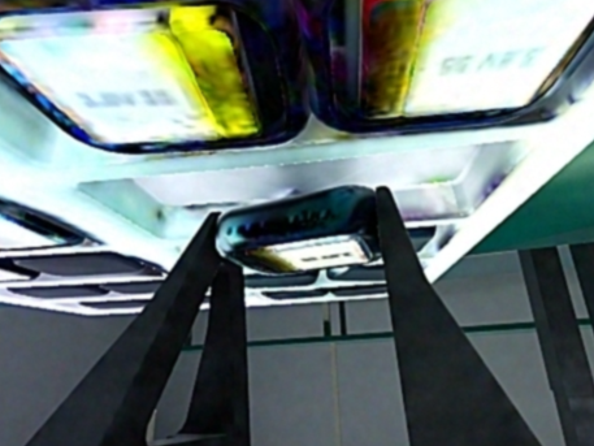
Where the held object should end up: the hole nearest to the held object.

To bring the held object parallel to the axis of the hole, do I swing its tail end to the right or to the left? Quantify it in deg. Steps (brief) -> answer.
Leading end at (304, 217)
10 mm back along its center line: (306, 247)
If it were straight, that would be at (305, 247)
The difference has a component of 0.0 px to the right
At about 3.24 px/mm, that's 0.0 / 3.24 = 0.0 mm
Its tail end leans asin(0.0 / 10) = 0° that way
Answer: 0°
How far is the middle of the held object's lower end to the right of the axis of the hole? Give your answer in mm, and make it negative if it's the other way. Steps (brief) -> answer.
Leading end at (304, 217), hole at (302, 203)
Gap along the axis ≈ 3.3 mm
Pushed straight in, it lands at (304, 208)
Its miss has a component of 1.5 px to the right
Scale that way ≈ 3.17 px/mm
Offset = 1.5 / 3.17 = 0.5 mm
Answer: 0.5
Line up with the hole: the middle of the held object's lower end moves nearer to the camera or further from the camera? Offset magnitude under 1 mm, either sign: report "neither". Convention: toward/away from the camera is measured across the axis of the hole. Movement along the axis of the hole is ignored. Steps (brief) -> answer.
Leading end at (304, 217), hole at (302, 203)
Gap along the axis ≈ 3.3 mm
Pushed straight in, it lands at (304, 208)
Its miss has a component of 4.8 px further from the camera
Scale that way ≈ 1.28 px/mm
Offset = 4.8 / 1.28 = 3.8 mm
Answer: nearer
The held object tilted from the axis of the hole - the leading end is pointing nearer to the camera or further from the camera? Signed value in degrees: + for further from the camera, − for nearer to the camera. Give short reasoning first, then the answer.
If it were straight, the held object would be seen about 68° from end-on
It's seen about 68° from end-on
Its tail end leans 68 - 68 = 0°
Answer: 0
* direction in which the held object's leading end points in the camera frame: [-0.05, -0.94, 0.32]
